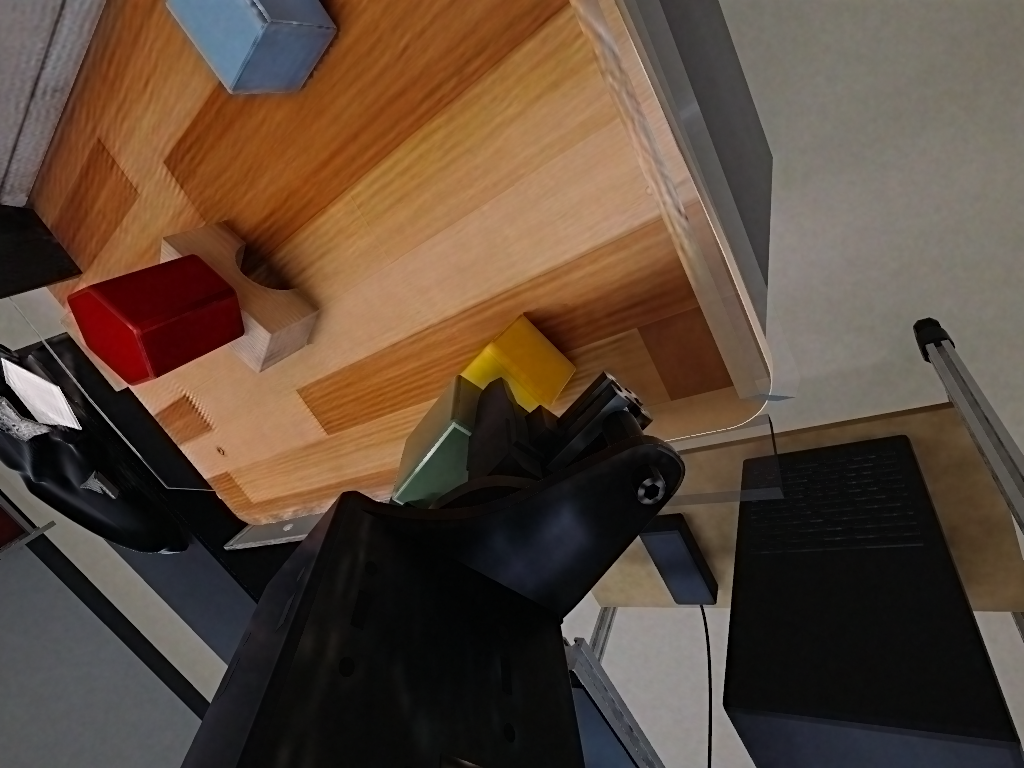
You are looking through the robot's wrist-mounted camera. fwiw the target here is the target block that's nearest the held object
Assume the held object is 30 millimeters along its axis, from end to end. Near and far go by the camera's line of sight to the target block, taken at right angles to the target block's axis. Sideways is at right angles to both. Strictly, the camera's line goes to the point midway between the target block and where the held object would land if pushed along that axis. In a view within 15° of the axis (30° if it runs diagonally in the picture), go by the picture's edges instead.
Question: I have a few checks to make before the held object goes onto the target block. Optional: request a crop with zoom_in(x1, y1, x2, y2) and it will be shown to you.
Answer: zoom_in(400, 300, 640, 540)
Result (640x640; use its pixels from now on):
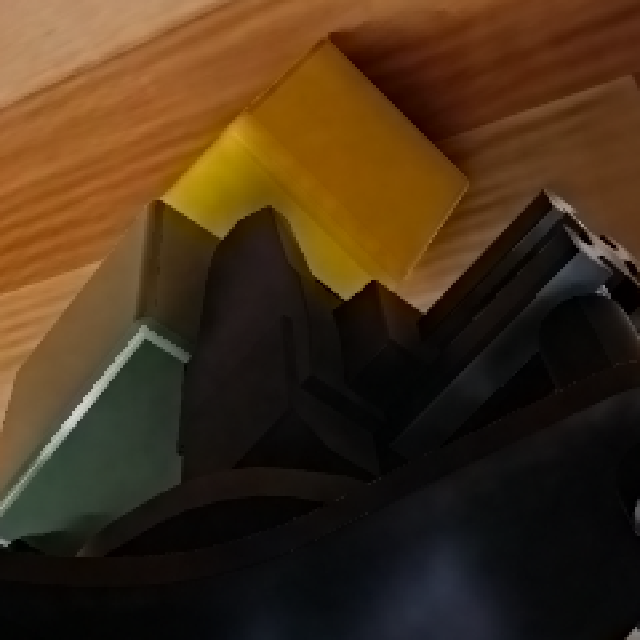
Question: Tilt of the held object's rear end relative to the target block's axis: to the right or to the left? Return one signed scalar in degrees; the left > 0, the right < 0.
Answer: -18
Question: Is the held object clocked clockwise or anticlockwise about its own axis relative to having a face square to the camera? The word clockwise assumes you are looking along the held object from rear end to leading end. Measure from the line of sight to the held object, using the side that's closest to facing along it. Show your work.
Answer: Across its leading end, its midline runs from [81, 284] to [283, 410]
Square to the camera, that would run from [60, 346] to [308, 352]
So it's rolled about 34° clockwise
Answer: Clockwise
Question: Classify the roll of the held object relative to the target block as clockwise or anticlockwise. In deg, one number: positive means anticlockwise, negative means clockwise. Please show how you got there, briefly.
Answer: Across its leading end, its midline runs from [81, 284] to [283, 410]
Matched to the target block, that would run from [84, 280] to [280, 414]
So it's rolled about 3° anticlockwise
Answer: 3
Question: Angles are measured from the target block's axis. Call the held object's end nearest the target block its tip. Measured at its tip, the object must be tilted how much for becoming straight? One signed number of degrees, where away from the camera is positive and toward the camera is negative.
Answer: -23°
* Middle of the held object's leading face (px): [185, 349]
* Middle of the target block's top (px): [254, 261]
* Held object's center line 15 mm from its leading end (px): [183, 418]
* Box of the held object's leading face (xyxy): [11, 189, 358, 491]
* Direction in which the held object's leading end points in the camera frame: [-0.06, -0.41, 0.91]
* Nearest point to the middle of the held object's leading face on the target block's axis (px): [180, 347]
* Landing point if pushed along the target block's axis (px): [258, 263]
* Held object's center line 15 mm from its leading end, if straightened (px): [119, 425]
